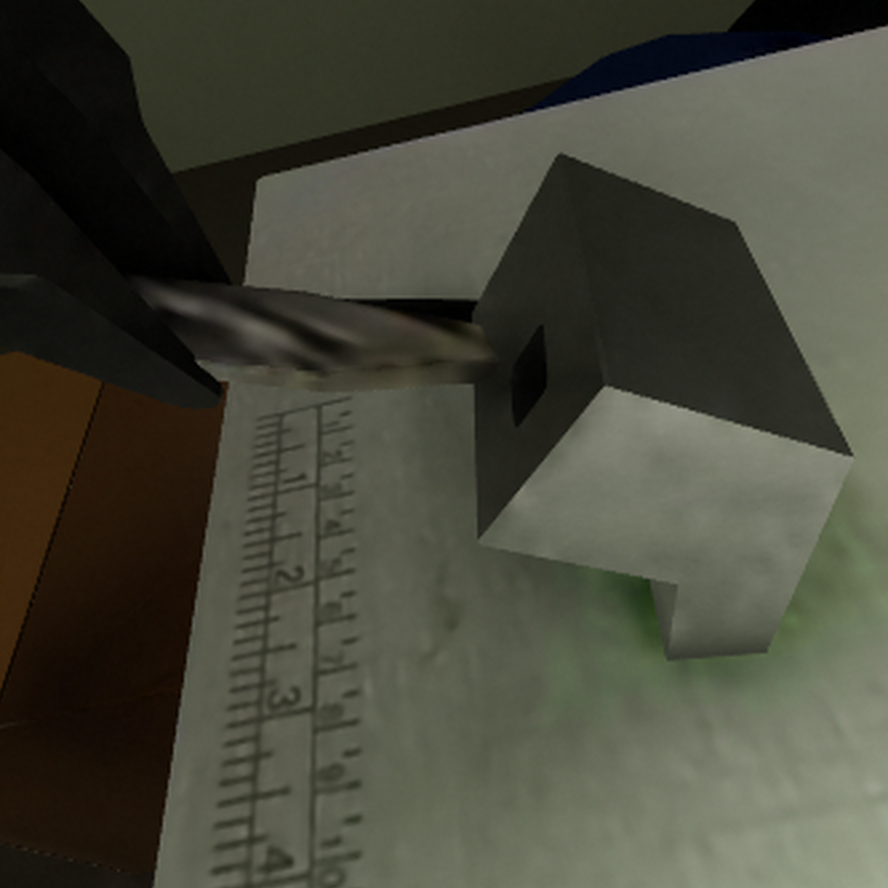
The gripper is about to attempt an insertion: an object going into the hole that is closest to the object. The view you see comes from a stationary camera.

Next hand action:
Tilt the object's rear end 8 degrees toward the top of the picture and 11 degrees toward the viewer, pivoting on its leading end. Twist it 17 degrees anticlockwise, as seen from its rear end. Shift the object 9.6 mm toward the viewer. Then push it straight in.
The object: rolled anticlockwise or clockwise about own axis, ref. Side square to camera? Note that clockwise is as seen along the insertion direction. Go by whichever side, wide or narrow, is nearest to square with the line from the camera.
Anticlockwise
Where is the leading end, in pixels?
(497, 364)
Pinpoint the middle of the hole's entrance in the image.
(528, 376)
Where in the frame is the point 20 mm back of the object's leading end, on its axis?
(351, 345)
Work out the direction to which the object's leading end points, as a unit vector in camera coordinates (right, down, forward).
[0.99, 0.13, 0.08]
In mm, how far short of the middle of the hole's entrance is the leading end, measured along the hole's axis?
1.1 mm
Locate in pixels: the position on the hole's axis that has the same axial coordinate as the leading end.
(520, 374)
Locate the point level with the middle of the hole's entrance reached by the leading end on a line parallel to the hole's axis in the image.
(504, 366)
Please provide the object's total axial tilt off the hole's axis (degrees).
14
